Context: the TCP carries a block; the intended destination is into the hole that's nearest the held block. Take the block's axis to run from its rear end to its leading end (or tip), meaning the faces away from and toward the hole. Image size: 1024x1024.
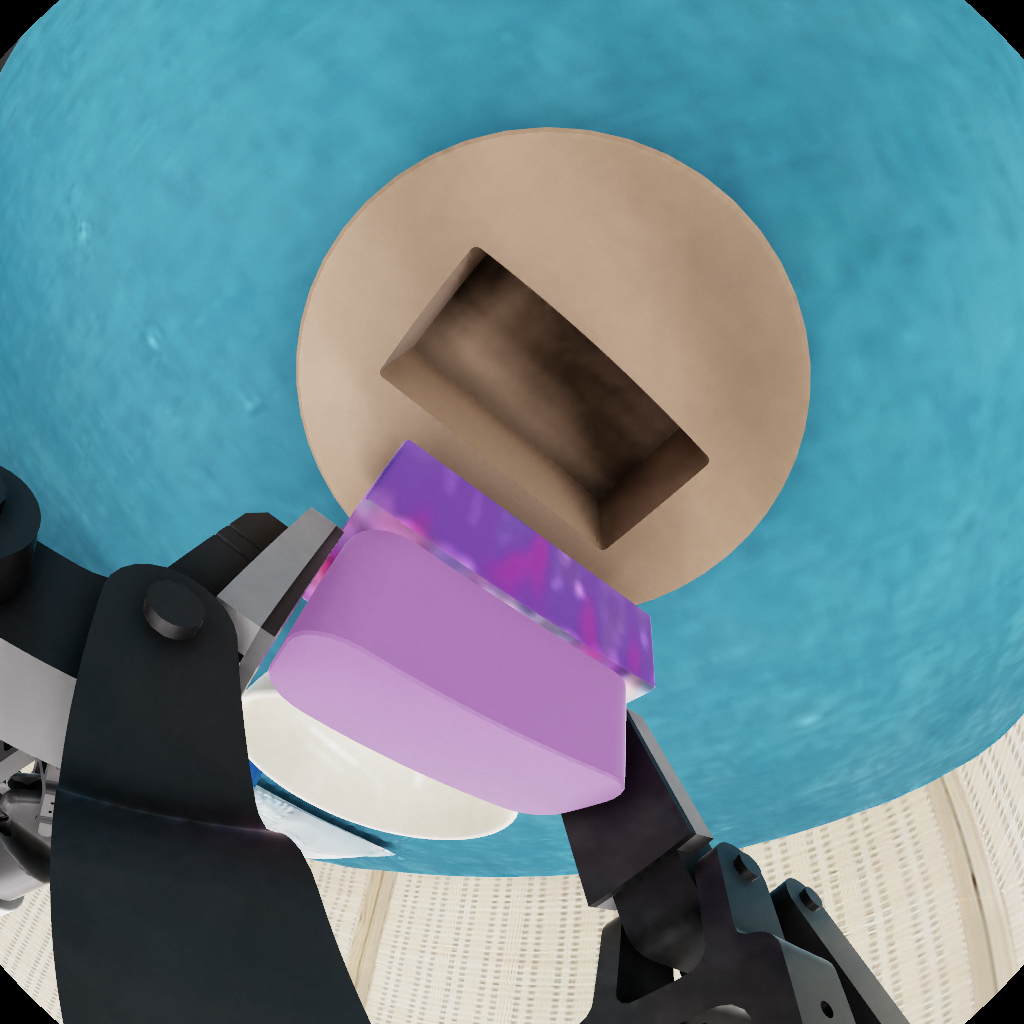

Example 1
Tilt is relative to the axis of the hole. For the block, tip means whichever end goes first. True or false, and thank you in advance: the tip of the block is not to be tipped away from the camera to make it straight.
False
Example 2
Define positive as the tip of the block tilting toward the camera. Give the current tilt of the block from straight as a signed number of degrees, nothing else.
3.9
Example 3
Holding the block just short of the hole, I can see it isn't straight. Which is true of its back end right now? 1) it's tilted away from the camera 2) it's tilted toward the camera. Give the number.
1
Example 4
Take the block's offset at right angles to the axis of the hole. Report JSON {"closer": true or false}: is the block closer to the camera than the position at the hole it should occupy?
{"closer": false}
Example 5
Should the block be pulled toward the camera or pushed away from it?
pulled
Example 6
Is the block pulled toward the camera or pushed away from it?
pushed
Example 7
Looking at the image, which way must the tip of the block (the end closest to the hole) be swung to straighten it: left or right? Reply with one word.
left
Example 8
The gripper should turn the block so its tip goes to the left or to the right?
So the tip goes to the left.
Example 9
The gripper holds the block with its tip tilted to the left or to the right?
The tip is tilted to the right.
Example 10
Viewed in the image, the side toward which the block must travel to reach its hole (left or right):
Right
